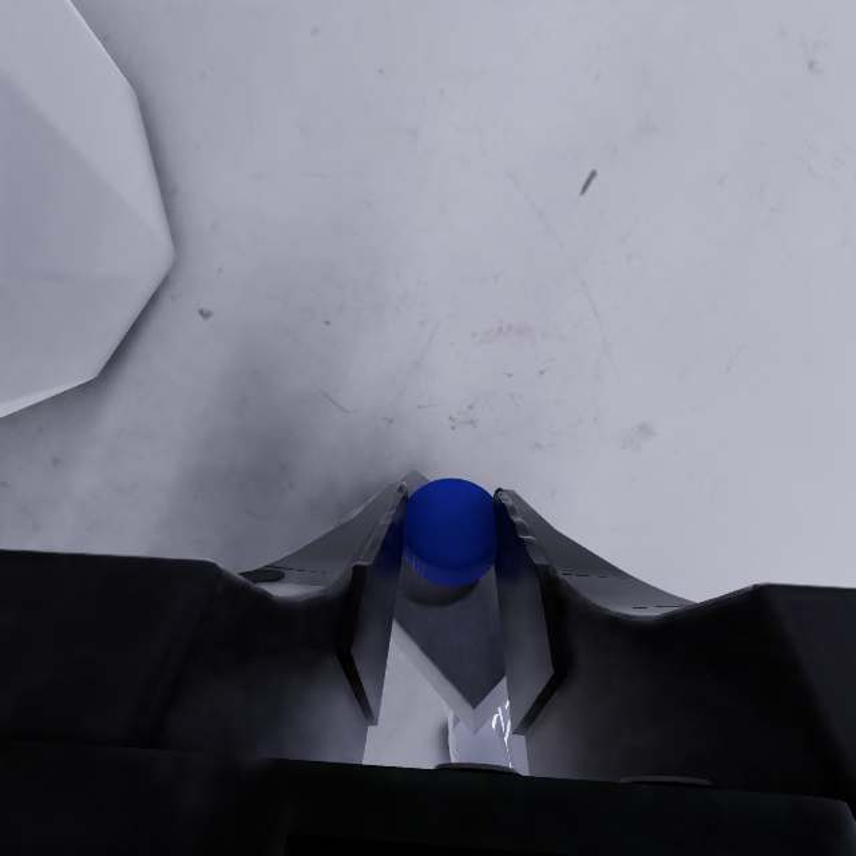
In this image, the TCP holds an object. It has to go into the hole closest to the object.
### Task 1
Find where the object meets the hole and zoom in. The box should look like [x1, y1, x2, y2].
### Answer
[370, 430, 640, 700]
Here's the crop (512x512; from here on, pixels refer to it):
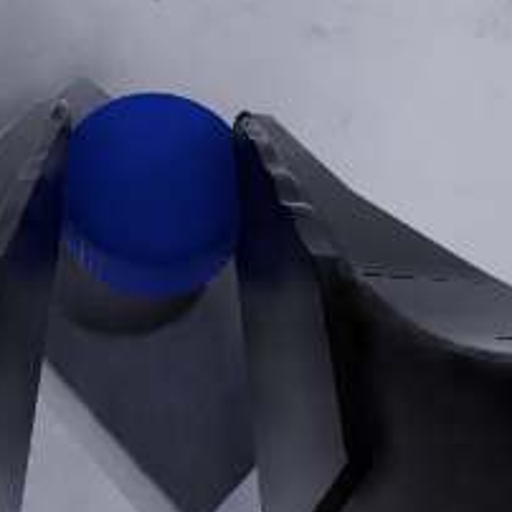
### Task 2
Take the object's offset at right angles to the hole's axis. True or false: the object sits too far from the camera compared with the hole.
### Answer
False
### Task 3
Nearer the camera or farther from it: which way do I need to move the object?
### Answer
Farther from it.
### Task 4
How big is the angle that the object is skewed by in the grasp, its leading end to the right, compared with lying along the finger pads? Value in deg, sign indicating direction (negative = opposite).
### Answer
0
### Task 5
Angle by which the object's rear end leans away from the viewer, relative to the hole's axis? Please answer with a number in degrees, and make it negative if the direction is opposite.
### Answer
-8
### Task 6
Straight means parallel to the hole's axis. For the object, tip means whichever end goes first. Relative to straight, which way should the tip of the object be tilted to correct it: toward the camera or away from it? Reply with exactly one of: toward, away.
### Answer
toward
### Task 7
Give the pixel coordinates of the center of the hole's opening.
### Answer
(124, 251)
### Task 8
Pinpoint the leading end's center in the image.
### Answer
(152, 206)
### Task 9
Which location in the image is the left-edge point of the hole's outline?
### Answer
(36, 259)
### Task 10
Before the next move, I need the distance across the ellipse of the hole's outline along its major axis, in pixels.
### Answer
177 px
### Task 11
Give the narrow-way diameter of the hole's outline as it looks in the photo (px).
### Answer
154 px
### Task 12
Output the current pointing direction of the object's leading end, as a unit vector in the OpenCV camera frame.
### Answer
[0.00, 0.65, 0.76]
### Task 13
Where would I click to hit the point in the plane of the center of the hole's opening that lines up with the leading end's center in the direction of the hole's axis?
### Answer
(157, 283)
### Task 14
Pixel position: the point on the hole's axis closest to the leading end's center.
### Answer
(115, 175)
